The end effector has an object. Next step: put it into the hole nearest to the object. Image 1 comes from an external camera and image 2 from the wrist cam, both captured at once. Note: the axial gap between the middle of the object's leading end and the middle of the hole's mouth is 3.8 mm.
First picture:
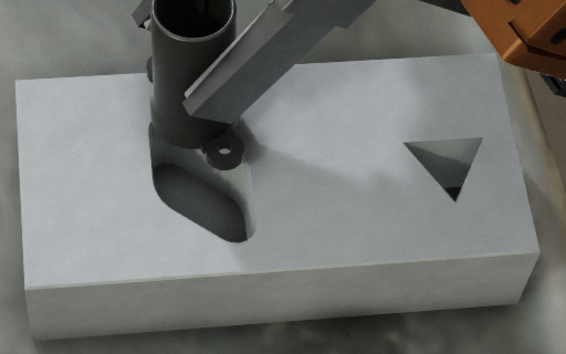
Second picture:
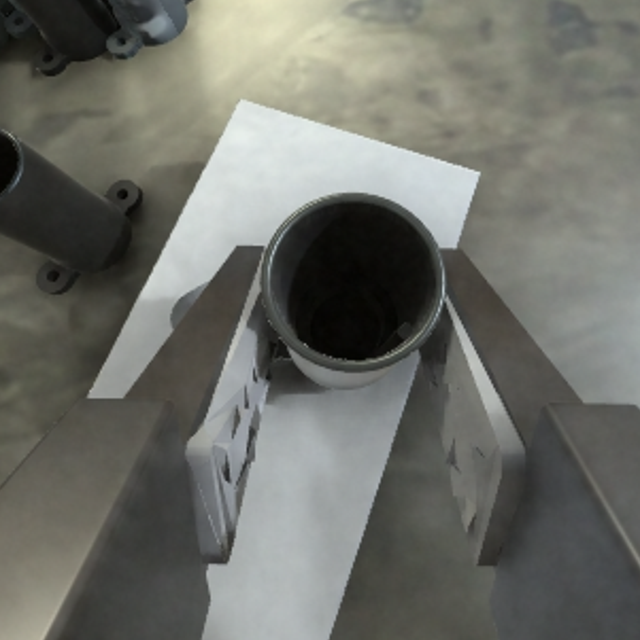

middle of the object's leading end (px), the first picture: (194, 112)
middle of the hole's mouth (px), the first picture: (201, 176)
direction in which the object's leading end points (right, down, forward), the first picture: [-0.04, 0.55, 0.83]
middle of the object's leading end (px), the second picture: (344, 331)
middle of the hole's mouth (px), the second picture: (270, 307)
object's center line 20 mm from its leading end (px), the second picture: (347, 314)
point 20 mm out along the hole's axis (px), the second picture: (247, 287)
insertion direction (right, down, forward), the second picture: [0.04, 0.29, 0.96]
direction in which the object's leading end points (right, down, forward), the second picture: [-0.03, 0.29, 0.96]
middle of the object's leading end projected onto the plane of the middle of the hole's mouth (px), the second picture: (345, 333)
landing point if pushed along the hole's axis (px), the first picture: (194, 120)
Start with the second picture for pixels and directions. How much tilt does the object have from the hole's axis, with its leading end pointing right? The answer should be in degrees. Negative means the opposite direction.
-4
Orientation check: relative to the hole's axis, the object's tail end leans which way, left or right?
right
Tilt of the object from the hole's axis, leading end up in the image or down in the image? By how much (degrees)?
0°
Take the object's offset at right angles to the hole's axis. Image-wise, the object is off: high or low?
Low
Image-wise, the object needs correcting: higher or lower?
Higher
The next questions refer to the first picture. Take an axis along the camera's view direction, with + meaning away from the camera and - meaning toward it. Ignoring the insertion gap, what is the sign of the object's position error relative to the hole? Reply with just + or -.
+
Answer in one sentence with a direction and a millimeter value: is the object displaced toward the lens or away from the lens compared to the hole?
It is displaced 17.5 mm away from the lens.
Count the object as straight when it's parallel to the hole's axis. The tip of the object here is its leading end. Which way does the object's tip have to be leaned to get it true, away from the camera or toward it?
Away
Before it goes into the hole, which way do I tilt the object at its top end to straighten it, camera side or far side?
Camera side
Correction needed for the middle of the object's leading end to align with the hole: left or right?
right
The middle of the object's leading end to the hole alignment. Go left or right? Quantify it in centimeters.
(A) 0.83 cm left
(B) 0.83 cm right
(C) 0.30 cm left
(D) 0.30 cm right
D
